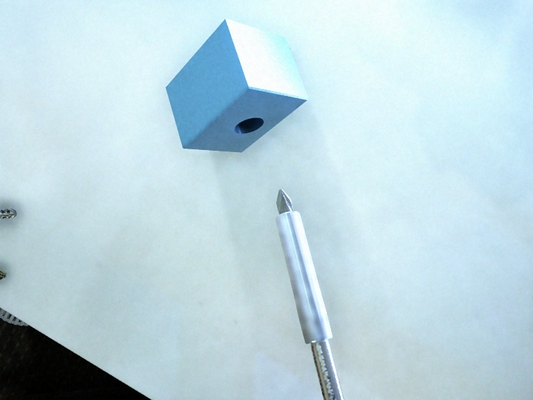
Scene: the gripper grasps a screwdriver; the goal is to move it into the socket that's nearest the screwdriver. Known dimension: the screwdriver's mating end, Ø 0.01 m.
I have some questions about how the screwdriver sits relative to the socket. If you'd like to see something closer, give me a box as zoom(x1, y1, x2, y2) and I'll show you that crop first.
zoom(160, 110, 360, 310)
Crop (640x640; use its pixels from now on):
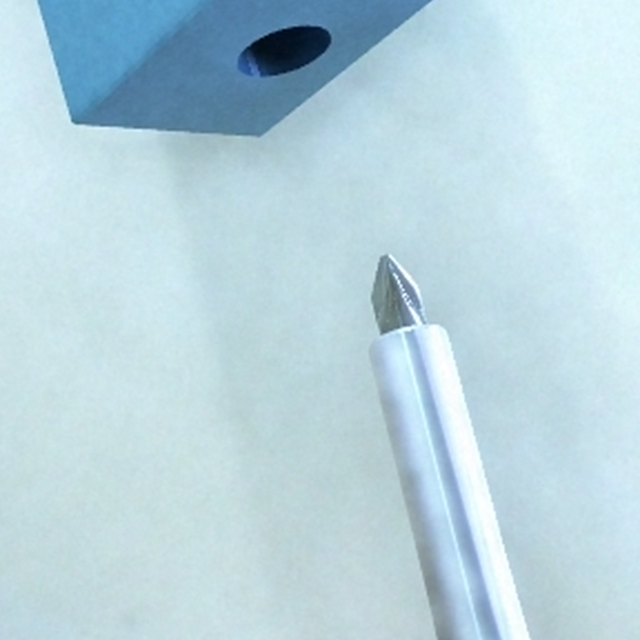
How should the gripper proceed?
Tilt the screwdriver's tail end 4° right, pivoting on its leading end. Shift the screwdriver 3.8 mm left and 7.0 mm towards the camera. Then slide it straight in.
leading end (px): (384, 255)
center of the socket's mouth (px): (284, 51)
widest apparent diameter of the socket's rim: 99 px
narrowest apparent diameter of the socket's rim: 43 px
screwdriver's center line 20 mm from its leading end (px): (423, 407)
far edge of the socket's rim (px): (291, 71)
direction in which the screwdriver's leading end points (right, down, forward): [-0.22, -0.92, 0.31]
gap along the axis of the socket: 27.5 mm
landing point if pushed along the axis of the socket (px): (320, 64)
